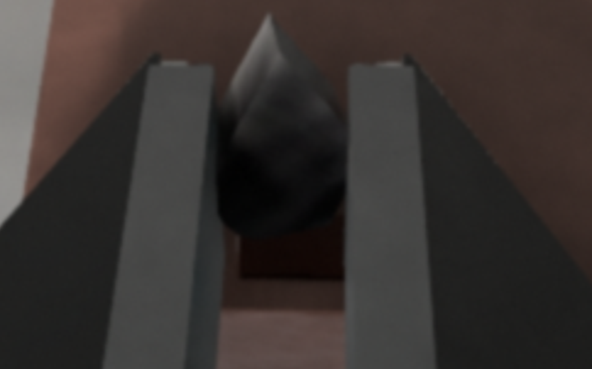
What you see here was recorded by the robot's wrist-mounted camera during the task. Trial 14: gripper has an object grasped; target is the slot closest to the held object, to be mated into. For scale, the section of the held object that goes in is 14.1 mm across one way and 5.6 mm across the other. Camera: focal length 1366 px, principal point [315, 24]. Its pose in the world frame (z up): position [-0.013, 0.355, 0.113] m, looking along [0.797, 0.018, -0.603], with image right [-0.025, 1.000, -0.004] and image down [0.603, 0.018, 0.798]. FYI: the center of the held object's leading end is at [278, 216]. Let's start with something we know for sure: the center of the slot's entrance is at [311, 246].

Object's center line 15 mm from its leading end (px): [280, 111]
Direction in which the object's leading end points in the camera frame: [-0.03, 0.76, 0.65]
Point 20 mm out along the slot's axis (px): [316, 151]
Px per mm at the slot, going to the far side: 8.0
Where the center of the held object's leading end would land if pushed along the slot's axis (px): [278, 270]
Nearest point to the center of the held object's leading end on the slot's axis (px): [314, 191]
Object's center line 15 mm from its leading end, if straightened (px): [279, 138]
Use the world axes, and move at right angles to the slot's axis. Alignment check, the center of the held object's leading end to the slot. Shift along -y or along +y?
+y
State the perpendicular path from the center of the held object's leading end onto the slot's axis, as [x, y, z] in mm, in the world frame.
[0.0, 3.6, -3.0]
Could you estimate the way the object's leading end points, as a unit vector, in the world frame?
[0.98, 0.00, 0.22]
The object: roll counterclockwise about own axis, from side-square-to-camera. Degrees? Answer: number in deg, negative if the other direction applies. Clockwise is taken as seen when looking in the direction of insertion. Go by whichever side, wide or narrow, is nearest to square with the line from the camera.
10
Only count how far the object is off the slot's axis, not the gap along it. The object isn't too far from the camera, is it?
No, it isn't.
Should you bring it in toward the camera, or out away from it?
Out away from it
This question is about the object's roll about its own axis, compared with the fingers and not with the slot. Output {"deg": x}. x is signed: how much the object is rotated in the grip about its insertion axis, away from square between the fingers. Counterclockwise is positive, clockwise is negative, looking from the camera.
{"deg": 11}
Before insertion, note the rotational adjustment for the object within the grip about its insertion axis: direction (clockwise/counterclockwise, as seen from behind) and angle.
Clockwise, 11°
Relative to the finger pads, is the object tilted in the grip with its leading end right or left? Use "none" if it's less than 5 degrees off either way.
none
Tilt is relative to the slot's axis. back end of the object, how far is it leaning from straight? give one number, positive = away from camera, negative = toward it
+12°
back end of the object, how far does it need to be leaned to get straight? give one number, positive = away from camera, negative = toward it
-12°
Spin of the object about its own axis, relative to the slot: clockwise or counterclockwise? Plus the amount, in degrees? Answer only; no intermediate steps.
11 degrees counterclockwise
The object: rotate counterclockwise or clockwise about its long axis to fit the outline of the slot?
Clockwise
